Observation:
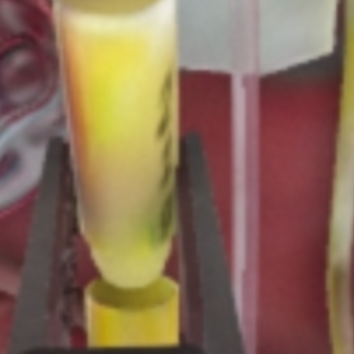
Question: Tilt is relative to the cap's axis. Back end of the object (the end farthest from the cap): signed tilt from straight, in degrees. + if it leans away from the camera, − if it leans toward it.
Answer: -26°

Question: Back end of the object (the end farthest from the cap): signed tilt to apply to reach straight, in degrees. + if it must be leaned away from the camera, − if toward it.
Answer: 26°

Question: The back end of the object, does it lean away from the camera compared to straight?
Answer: No
